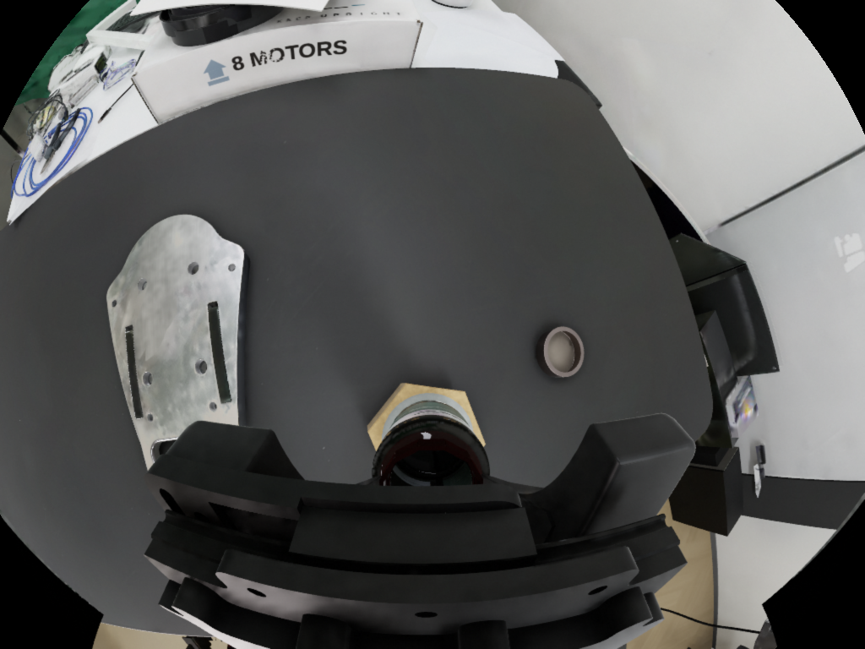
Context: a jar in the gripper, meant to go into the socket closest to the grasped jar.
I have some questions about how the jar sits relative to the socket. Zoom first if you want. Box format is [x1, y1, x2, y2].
[330, 320, 520, 510]
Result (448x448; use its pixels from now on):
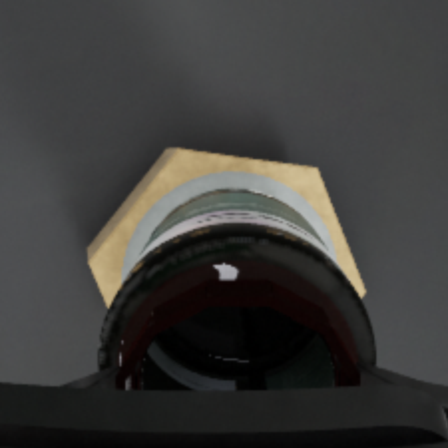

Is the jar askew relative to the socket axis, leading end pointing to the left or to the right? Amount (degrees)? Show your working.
Leading end at [234, 281]
50 mm back along its center line: [236, 322]
If it were straight, that would be at [271, 311]
The difference has a component of 34.9 px to the left
At about 3.61 px/mm, that's 34.9 / 3.61 = 9.7 mm
Its back end leans asin(9.7 / 50) = 11° that way, so its leading end points to the right
So: Right, 11 deg

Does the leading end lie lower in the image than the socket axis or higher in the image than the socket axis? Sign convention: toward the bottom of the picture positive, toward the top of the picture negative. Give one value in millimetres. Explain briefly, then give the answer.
Leading end at [234, 281], socket at [232, 280]
Gap along the axis ≈ 22.2 mm
Pushed straight in, it lands at [222, 271]
Its miss has a component of 9.5 px toward the top of the picture
Scale that way ≈ 2.67 px/mm
Offset = 9.5 / 2.67 = 3.6 mm
So: -3.6

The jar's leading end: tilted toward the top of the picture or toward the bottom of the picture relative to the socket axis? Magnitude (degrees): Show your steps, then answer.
Leading end at [234, 281]
50 mm back along its center line: [236, 322]
If it were straight, that would be at [271, 311]
The difference has a component of 10.7 px toward the bottom of the picture
At about 3.52 px/mm, that's 10.7 / 3.52 = 3.0 mm
Its back end leans asin(3.0 / 50) = 3° that way, so its leading end points toward the top of the picture
So: Up, 3 deg
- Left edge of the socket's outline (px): [138, 282]
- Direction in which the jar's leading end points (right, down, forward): [-0.01, 0.12, 0.99]
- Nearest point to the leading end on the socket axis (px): [245, 291]
